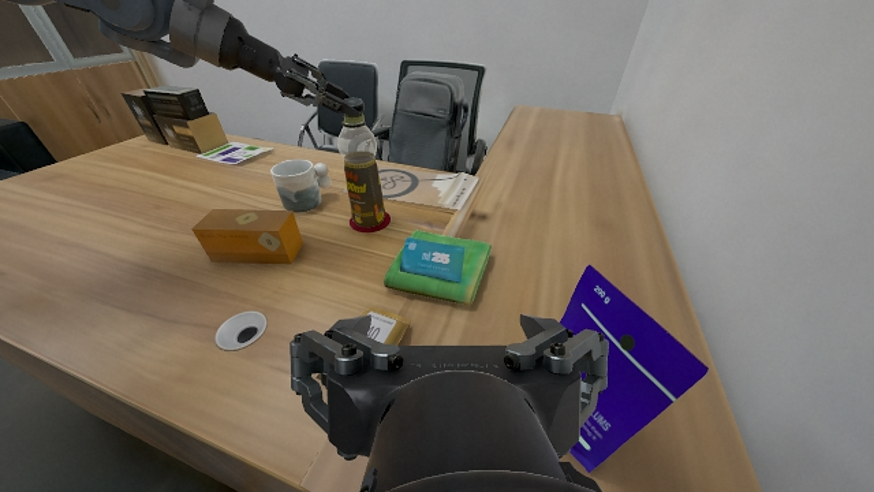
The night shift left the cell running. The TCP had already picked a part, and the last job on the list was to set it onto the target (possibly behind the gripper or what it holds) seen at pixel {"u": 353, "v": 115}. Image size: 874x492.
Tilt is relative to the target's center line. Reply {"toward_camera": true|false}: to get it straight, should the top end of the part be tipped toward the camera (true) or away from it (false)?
{"toward_camera": false}

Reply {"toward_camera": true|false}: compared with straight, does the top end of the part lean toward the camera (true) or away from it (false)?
{"toward_camera": true}
